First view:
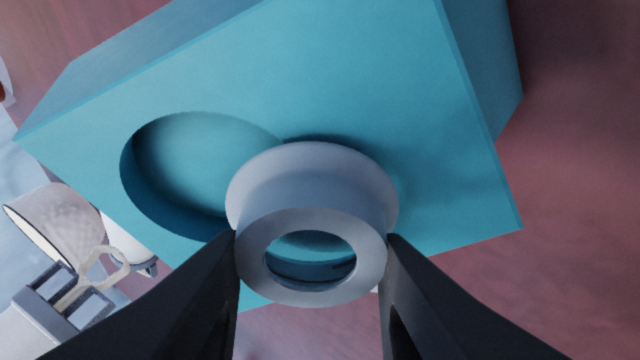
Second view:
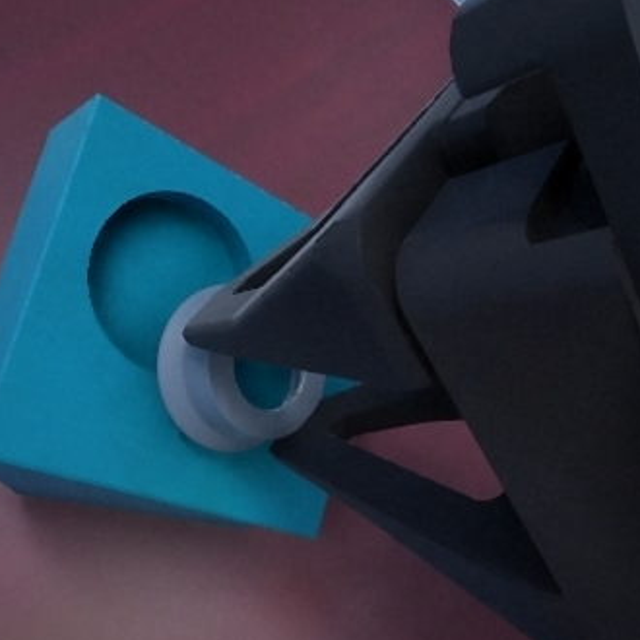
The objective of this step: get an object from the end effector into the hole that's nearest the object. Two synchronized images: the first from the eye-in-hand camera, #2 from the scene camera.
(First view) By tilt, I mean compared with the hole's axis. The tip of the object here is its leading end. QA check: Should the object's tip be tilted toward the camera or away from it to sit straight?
The tip should be tilted 3° toward the camera.
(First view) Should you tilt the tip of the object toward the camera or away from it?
toward
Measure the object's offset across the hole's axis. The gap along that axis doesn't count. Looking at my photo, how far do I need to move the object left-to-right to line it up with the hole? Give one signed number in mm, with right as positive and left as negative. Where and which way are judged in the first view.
-22.1 mm
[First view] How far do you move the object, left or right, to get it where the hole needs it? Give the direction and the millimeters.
22.1 mm left
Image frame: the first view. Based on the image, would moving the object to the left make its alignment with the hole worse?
No
